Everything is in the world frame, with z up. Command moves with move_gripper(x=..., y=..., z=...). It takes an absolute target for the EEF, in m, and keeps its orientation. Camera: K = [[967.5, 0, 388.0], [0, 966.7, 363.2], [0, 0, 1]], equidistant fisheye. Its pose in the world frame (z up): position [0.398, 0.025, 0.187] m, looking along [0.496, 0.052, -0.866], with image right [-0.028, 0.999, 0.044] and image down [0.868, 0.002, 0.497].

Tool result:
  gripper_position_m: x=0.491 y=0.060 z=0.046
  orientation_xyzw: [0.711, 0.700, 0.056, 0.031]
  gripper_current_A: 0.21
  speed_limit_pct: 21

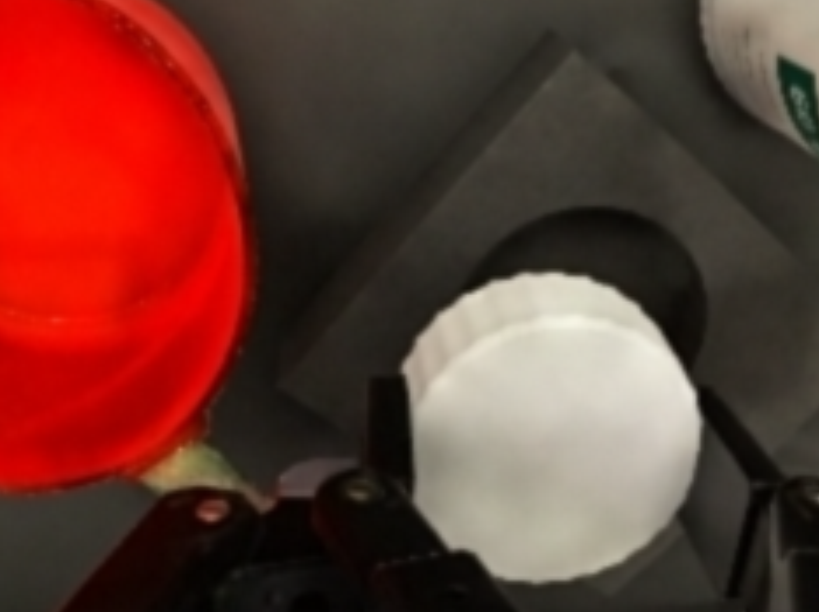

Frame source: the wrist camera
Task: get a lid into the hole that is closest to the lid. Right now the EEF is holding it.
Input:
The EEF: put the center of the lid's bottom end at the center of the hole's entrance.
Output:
move_gripper(x=0.487, y=0.073, z=0.024)
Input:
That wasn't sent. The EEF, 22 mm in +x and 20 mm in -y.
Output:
move_gripper(x=0.513, y=0.040, z=0.046)
